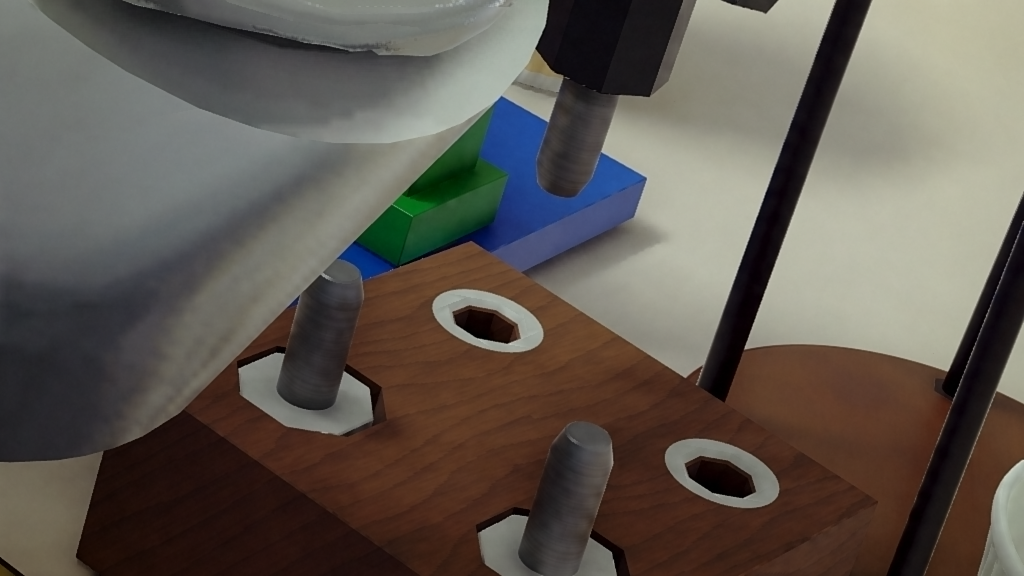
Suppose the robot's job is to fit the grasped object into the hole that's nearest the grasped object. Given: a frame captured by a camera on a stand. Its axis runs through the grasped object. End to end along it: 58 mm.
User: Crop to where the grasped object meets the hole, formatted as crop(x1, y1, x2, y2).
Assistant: crop(310, 60, 800, 550)
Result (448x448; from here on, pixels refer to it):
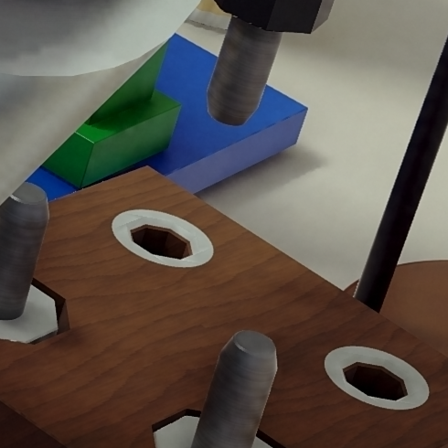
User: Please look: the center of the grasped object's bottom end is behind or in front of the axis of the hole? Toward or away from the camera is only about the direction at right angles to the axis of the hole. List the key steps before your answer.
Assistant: Bottom at x=226, y=116, hole at x=162, y=238
Gap along the axis ≈ 30.2 mm
Pushed straight in, it lands at x=181, y=253
Its miss has a component of 8.5 px toward the viewer
Scale that way ≈ 2.51 px/mm
Offset = 8.5 / 2.51 = 3.4 mm
Final answer: In front
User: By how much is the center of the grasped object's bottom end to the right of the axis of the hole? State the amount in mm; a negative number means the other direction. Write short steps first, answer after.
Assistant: Bottom at x=226, y=116, hole at x=162, y=238
Gap along the axis ≈ 30.2 mm
Pushed straight in, it lands at x=181, y=253
Its miss has a component of 22.8 px to the right
Scale that way ≈ 5.27 px/mm
Offset = 22.8 / 5.27 = 4.3 mm
Final answer: 4.3
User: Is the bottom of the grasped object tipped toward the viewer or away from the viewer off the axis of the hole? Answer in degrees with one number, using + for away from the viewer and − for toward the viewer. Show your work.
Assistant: If it were straight, the grasped object would be seen about 64° from end-on
It's seen about 65° from end-on
Its tail end leans 65 - 64 = 1° away from the viewer, so its bottom points toward the viewer
Final answer: -1
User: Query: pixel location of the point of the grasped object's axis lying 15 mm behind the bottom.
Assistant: x=250, y=46
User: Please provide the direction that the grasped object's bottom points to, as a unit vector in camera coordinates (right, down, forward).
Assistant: [-0.28, 0.84, 0.46]
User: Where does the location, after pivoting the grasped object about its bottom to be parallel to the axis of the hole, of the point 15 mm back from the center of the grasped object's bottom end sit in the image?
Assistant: x=249, y=46
